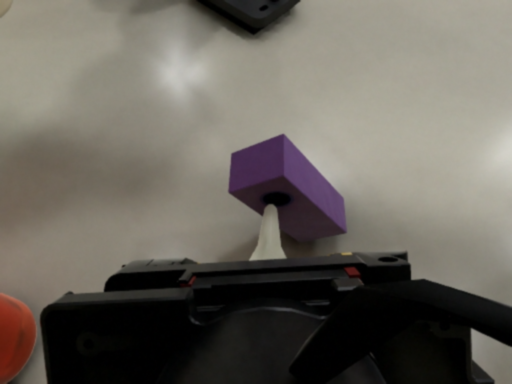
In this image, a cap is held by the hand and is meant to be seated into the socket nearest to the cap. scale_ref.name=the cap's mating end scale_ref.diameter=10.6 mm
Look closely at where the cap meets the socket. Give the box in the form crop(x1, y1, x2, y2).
crop(220, 160, 320, 260)
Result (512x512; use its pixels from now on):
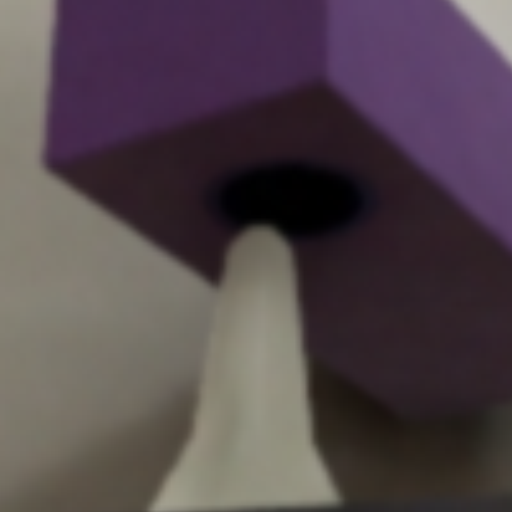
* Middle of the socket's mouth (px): (290, 201)
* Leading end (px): (260, 230)
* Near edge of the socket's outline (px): (291, 165)
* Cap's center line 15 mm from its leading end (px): (255, 370)
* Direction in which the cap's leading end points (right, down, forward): [0.05, -0.93, 0.37]
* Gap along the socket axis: 4 mm
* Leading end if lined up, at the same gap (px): (290, 231)
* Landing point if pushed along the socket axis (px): (261, 200)
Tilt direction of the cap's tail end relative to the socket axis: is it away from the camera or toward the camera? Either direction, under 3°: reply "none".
Away
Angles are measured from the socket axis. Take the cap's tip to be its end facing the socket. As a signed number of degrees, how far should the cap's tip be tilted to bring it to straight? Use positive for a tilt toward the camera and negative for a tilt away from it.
-7.8°
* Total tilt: 7.9°
